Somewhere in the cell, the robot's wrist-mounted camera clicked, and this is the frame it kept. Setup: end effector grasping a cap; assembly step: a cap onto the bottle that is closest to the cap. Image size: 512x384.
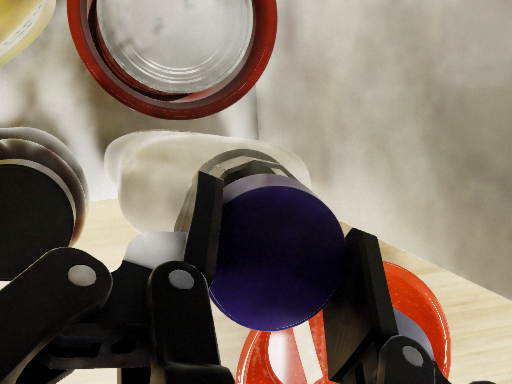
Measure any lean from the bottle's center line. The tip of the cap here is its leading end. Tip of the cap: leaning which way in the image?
Right

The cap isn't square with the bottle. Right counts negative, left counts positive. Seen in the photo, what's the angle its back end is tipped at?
9°

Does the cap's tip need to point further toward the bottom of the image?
Yes

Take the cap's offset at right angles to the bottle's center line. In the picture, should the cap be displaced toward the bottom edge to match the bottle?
No

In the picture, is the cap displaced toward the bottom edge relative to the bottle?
Yes

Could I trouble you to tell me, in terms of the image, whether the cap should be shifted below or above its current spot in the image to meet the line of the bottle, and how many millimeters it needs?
Above, 5.3 mm

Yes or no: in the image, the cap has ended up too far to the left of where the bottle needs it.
Yes

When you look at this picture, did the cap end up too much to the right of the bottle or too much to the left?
left
